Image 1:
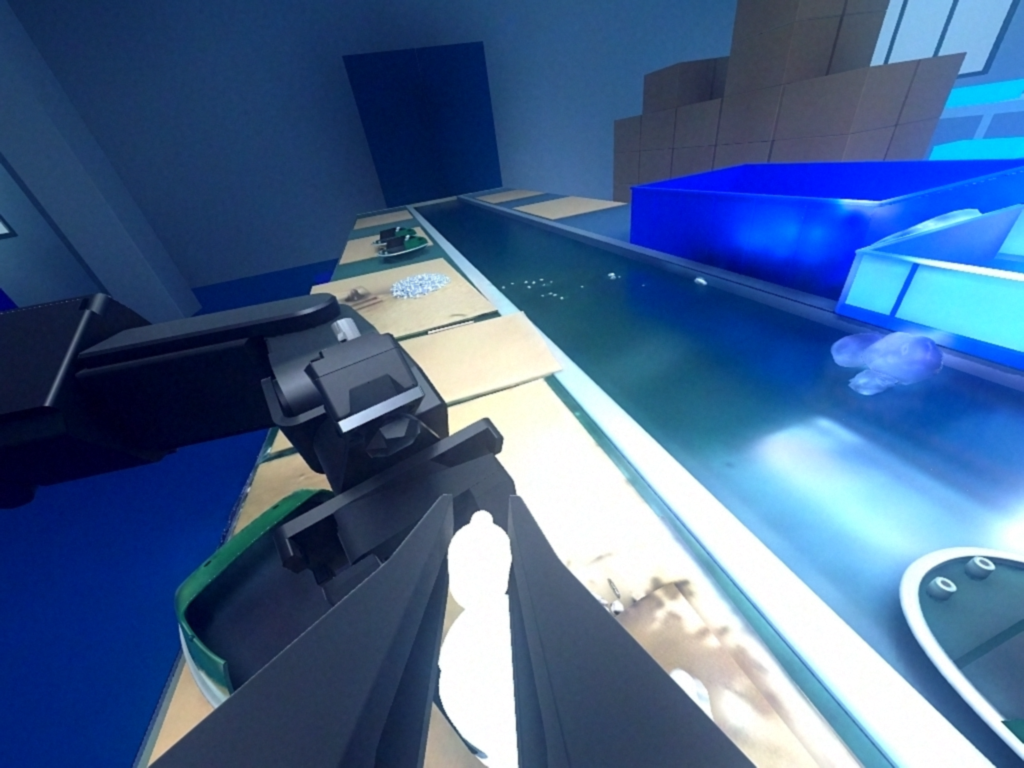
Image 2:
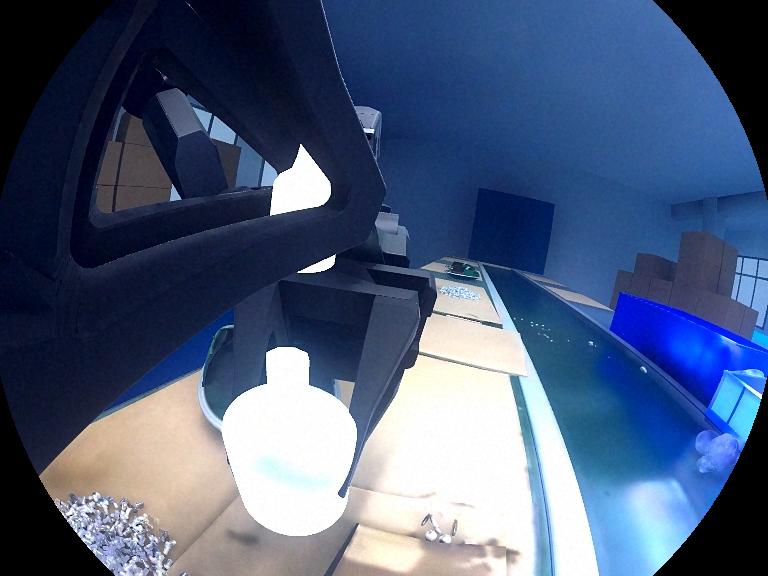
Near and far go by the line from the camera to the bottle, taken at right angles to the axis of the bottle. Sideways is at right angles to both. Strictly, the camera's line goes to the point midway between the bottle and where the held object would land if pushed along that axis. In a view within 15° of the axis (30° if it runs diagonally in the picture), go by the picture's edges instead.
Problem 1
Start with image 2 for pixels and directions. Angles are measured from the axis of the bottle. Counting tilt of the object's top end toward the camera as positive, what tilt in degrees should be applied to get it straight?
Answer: -14°

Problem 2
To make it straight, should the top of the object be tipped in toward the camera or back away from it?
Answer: It should be tipped 14 degrees back away from the camera.

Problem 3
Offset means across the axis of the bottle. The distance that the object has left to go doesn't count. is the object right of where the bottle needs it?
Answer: yes

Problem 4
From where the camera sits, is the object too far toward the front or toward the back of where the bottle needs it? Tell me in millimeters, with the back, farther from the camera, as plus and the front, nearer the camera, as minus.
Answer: -2.5 mm

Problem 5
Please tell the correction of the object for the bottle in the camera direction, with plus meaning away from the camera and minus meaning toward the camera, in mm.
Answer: +2.5 mm

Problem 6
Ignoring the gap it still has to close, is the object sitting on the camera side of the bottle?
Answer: Yes
